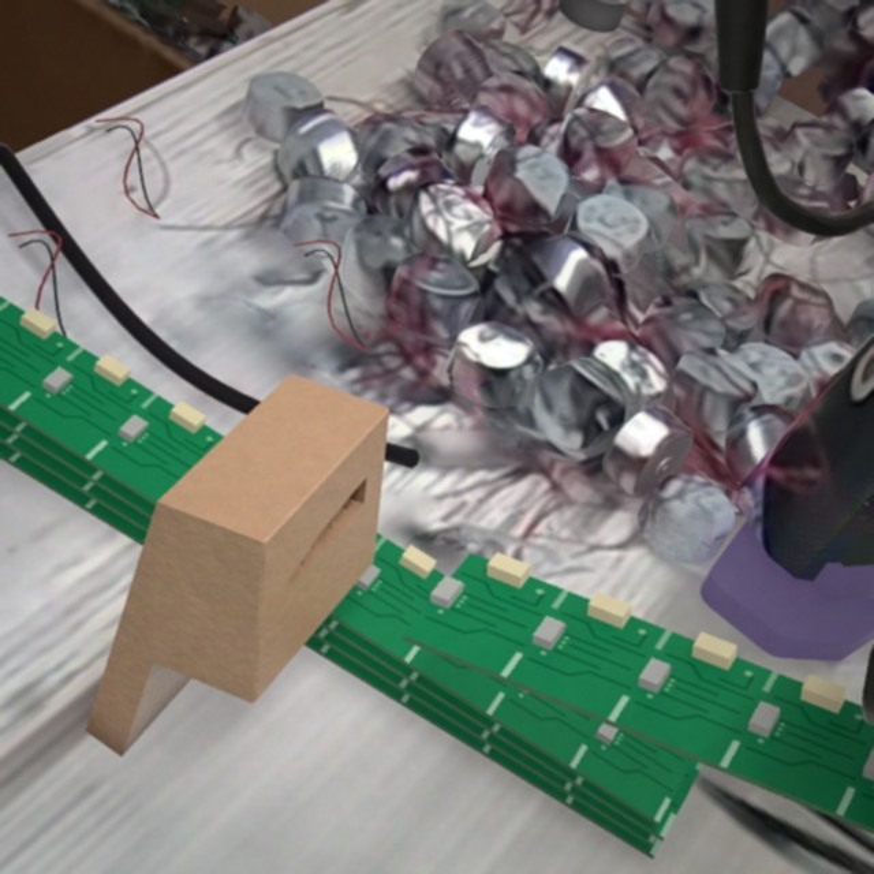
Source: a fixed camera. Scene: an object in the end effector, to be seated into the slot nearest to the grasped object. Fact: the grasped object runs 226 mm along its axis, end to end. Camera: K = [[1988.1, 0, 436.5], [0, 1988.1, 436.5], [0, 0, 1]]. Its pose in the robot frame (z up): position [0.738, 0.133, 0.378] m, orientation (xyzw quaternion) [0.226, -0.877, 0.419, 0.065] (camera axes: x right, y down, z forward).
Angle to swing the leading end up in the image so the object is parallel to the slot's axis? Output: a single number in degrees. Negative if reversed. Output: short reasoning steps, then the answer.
Leading end at (437, 591)
50 mm back along its center line: (667, 681)
If it were straight, that would be at (669, 680)
The difference has a component of 2.5 px down in the image
At about 5.2 px/mm, that's 2.5 / 5.2 = 0.5 mm
Its tail end leans asin(0.5 / 50) = 1° that way, so its leading end points up in the image
Answer: -1
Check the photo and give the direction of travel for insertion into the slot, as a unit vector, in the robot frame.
[0.97, -0.10, -0.24]
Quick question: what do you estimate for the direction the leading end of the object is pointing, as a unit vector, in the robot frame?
[0.96, -0.12, -0.25]
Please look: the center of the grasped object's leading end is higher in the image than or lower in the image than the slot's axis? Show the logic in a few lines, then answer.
Leading end at (437, 591), slot at (328, 532)
Gap along the axis ≈ 27.0 mm
Pushed straight in, it lands at (318, 545)
Its miss has a component of 16.2 px down in the image
Scale that way ≈ 4.88 px/mm
Offset = 16.2 / 4.88 = 3.3 mm
Answer: Lower
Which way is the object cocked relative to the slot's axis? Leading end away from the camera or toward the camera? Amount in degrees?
2 deg away
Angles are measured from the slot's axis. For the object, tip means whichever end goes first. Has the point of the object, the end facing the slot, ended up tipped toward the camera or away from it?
Away from it
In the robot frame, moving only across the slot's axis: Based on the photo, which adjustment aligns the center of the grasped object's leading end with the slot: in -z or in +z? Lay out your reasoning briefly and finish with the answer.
Move down in the image ≈ -3.3 mm, along [-0.11, 0.68, -0.72]
Move away from the camera ≈ 2.5 mm, along [-0.23, -0.72, -0.65]
z: -3.3 × -0.72 + 2.5 × -0.65 = 0.8 mm
Answer: +z
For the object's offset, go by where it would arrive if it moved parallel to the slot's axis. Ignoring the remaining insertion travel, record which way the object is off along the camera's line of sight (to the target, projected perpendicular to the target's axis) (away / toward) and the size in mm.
Toward, 2.5 mm
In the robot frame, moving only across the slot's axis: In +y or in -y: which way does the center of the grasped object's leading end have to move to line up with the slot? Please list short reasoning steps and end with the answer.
Move down in the image ≈ -3.3 mm, along [-0.11, 0.68, -0.72]
Move away from the camera ≈ 2.5 mm, along [-0.23, -0.72, -0.65]
y: -3.3 × 0.68 + 2.5 × -0.72 = -4.0 mm
Answer: -y
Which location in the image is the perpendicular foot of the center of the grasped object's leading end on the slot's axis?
(446, 576)
